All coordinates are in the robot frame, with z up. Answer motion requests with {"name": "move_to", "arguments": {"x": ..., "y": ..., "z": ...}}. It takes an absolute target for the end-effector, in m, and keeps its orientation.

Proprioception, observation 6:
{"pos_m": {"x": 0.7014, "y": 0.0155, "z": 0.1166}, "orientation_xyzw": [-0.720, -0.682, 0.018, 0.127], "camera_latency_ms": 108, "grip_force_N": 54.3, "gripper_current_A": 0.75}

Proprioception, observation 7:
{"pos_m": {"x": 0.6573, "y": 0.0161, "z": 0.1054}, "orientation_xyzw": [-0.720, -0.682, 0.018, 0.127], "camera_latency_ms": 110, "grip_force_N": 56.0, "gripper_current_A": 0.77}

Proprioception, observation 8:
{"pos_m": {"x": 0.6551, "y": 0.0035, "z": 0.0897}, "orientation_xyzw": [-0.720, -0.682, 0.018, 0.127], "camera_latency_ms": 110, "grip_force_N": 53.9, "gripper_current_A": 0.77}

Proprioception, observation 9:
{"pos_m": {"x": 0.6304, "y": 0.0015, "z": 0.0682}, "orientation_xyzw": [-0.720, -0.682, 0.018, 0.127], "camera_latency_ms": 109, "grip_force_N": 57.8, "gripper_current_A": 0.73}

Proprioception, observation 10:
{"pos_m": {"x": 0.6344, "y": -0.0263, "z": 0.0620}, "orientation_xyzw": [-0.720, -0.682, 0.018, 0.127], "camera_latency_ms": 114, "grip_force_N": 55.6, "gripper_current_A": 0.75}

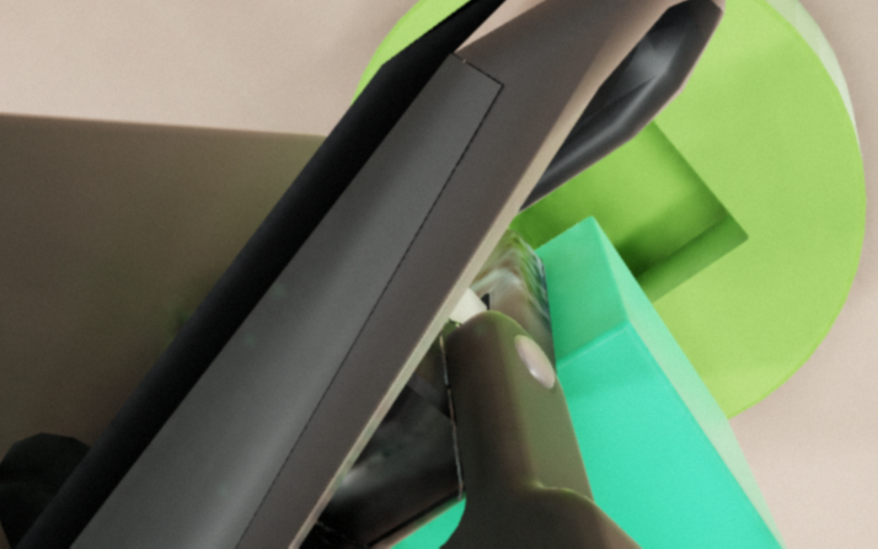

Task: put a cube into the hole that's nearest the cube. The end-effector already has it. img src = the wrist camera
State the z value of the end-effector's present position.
0.0620

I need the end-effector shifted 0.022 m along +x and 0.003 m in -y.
{"name": "move_to", "arguments": {"x": 0.6564, "y": -0.0293, "z": 0.0620}}
